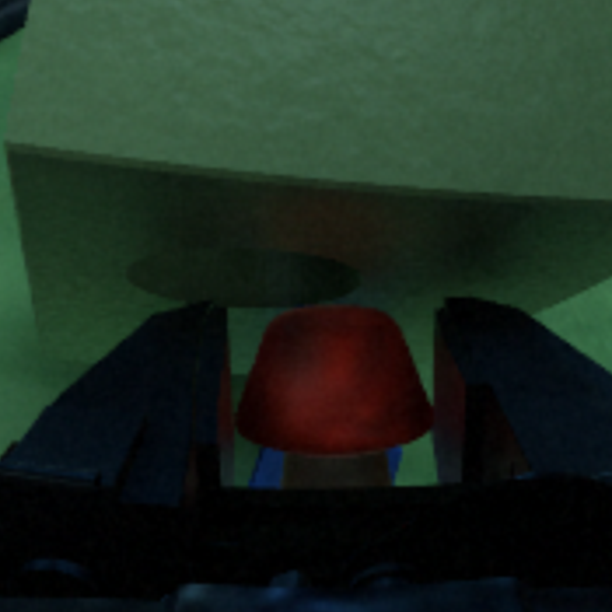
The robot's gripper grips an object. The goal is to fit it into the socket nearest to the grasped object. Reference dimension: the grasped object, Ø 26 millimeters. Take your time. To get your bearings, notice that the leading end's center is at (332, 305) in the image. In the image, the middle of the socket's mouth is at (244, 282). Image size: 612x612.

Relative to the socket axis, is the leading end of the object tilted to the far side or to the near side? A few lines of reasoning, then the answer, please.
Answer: If it were straight, the object would be seen about 77° from end-on
It's seen about 93° from end-on
Its back end leans 93 - 77 = 16° to the far side, so its leading end points to the near side
Final answer: Near side

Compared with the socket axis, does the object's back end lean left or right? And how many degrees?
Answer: 1° right

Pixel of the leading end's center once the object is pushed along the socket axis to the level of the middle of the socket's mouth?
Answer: (331, 281)

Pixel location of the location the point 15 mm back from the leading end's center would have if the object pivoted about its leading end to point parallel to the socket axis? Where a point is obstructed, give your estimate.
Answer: (334, 417)

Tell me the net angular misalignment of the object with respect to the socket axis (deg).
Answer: 16
